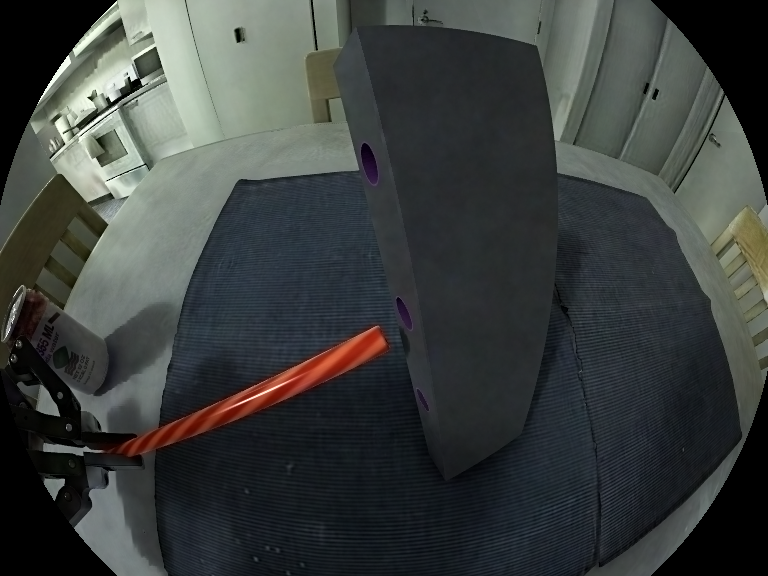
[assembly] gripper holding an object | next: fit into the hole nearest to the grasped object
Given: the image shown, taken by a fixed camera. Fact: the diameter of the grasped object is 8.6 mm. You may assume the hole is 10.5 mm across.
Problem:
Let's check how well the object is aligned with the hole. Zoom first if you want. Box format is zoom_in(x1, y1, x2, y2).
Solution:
zoom_in(310, 260, 460, 410)
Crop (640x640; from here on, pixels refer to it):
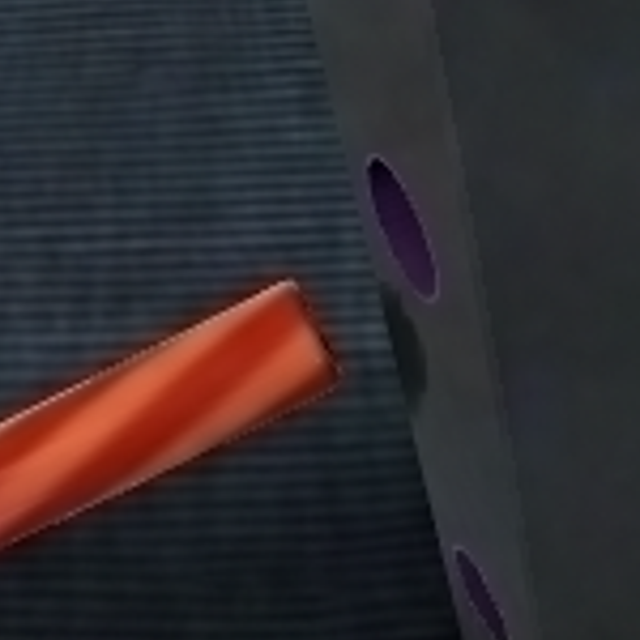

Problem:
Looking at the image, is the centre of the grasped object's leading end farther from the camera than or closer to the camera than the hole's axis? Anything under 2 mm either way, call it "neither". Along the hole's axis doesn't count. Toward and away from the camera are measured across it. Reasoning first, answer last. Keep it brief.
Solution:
Leading end at (318, 329), hole at (401, 229)
Gap along the axis ≈ 7.4 mm
Pushed straight in, it lands at (408, 290)
Its miss has a component of 17.2 px farther from the camera
Scale that way ≈ 3.34 px/mm
Offset = 17.2 / 3.34 = 5.1 mm
Answer: Farther

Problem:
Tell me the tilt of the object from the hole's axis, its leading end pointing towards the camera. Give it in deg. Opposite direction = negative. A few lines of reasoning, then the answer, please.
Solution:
If it were straight, the object would be seen about 81° from end-on
It's seen about 93° from end-on
Its rear end leans 93 - 81 = 12° farther from the camera, so its leading end points closer to the camera
Answer: +12

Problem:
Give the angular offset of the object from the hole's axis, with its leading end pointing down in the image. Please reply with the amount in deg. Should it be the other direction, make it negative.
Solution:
-4

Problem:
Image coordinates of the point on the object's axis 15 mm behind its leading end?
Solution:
(138, 419)

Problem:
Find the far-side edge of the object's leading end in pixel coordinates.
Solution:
(320, 326)

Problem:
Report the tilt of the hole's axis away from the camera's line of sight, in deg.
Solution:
76°

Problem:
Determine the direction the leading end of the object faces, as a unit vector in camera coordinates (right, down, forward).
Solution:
[0.89, -0.46, 0.02]

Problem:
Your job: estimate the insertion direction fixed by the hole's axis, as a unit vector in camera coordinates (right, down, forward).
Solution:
[0.91, -0.35, 0.22]
